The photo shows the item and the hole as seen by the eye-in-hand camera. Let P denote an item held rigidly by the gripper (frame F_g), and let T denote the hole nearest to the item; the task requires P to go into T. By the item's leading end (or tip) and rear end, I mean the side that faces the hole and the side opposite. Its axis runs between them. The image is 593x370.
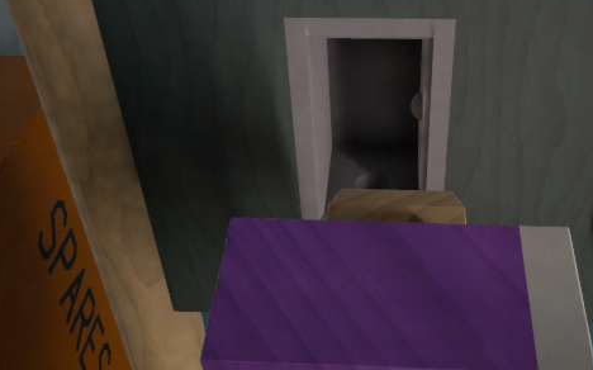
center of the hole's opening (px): (370, 137)
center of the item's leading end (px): (394, 267)
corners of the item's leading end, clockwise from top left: (337, 184), (456, 187), (439, 334), (344, 331)
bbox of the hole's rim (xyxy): [309, 38, 431, 220]
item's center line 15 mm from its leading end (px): (392, 357)
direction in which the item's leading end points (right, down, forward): [0.05, -0.69, 0.72]
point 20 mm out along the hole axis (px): (366, 215)
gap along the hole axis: 29 mm
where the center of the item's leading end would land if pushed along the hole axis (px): (396, 148)
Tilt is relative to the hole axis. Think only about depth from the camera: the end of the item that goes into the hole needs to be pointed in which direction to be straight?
Away from the camera
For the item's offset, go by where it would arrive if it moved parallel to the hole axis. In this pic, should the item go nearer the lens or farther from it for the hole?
Nearer
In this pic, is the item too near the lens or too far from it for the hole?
Too far
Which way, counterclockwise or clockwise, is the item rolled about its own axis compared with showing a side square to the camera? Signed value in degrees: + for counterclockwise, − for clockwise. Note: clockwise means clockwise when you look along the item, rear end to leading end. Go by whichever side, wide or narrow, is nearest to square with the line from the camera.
-0.5
